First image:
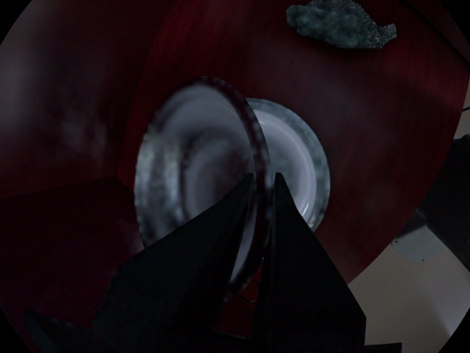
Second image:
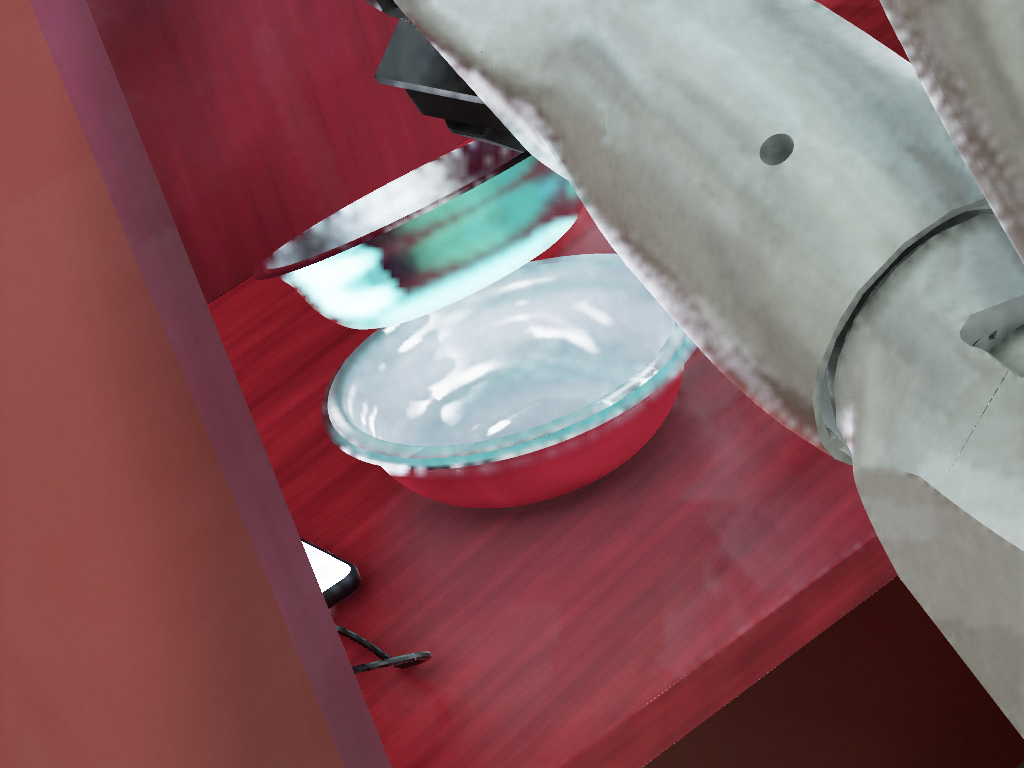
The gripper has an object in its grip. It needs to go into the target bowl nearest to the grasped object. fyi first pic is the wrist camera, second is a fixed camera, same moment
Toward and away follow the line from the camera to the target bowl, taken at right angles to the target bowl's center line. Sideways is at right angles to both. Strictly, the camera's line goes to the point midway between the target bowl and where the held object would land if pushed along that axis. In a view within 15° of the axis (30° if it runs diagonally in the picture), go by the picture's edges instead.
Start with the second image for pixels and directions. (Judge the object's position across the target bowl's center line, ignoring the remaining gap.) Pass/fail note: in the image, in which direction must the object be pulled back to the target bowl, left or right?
Right
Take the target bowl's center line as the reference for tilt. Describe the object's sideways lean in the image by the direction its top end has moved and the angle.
Left, 8°
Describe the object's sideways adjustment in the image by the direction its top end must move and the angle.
Right, 8°
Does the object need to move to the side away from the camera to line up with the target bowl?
No
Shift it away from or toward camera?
Toward
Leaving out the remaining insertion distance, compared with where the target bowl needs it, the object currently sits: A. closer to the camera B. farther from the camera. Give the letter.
B
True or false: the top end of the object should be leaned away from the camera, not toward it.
False
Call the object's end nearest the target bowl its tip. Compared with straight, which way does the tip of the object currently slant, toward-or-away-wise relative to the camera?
Toward the camera
